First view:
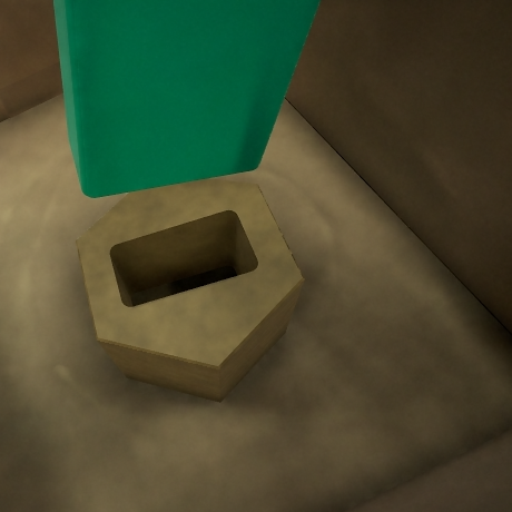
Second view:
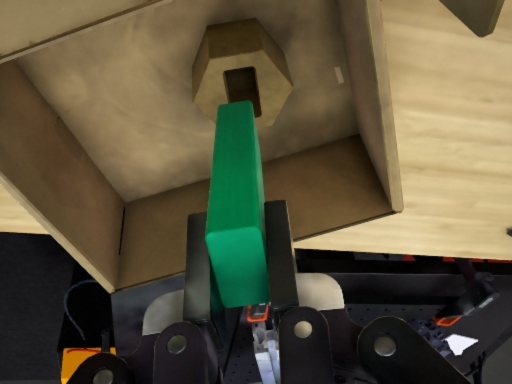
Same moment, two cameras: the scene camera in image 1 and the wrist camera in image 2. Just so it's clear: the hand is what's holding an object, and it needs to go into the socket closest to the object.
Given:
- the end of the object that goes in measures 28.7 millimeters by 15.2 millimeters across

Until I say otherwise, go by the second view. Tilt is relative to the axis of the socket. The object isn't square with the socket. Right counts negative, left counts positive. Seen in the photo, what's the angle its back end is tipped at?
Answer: 2.7°
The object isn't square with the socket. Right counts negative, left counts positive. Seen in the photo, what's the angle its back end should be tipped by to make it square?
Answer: -2.7°
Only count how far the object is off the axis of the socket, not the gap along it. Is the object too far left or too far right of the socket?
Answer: left
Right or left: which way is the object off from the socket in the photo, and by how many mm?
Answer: Left, 3.9 mm
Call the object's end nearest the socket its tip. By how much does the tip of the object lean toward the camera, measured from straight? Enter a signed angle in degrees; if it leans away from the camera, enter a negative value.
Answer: -13.0°
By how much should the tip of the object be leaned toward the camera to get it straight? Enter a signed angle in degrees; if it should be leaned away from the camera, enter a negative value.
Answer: 13.0°
